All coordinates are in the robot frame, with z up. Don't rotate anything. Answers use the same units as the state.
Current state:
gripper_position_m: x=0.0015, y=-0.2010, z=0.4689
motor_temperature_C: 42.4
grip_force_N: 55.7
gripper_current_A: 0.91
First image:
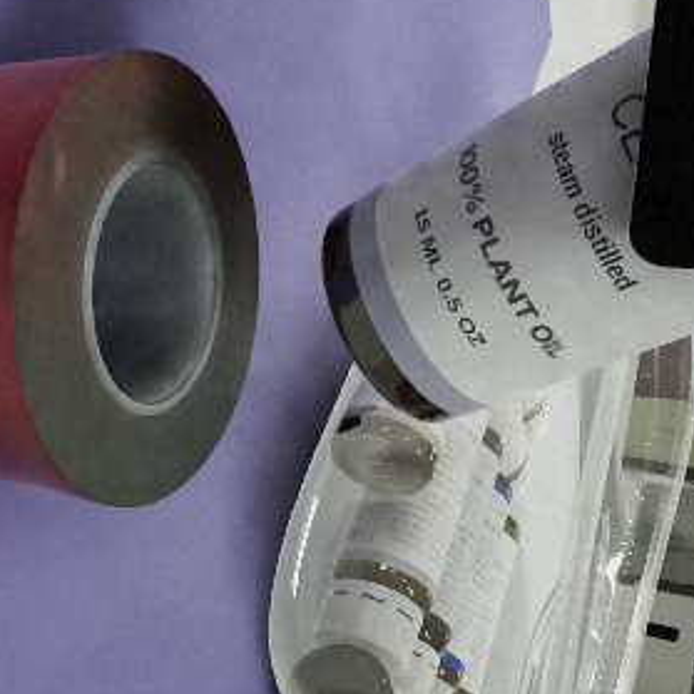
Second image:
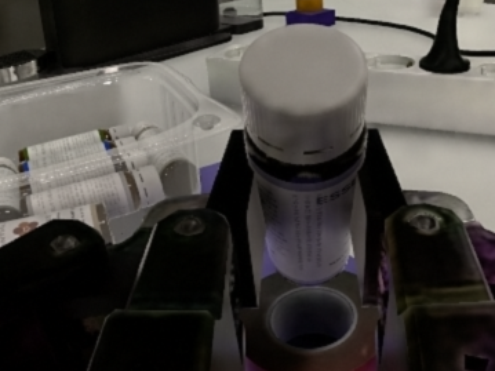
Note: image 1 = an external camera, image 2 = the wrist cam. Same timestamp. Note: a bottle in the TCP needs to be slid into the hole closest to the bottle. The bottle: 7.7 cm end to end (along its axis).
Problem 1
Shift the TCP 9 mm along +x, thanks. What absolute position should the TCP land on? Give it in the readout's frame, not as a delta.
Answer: x=0.0105, y=-0.2010, z=0.4689
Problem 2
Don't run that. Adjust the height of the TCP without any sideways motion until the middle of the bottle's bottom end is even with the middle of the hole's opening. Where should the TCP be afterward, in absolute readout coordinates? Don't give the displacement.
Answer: x=0.0015, y=-0.2010, z=0.4423
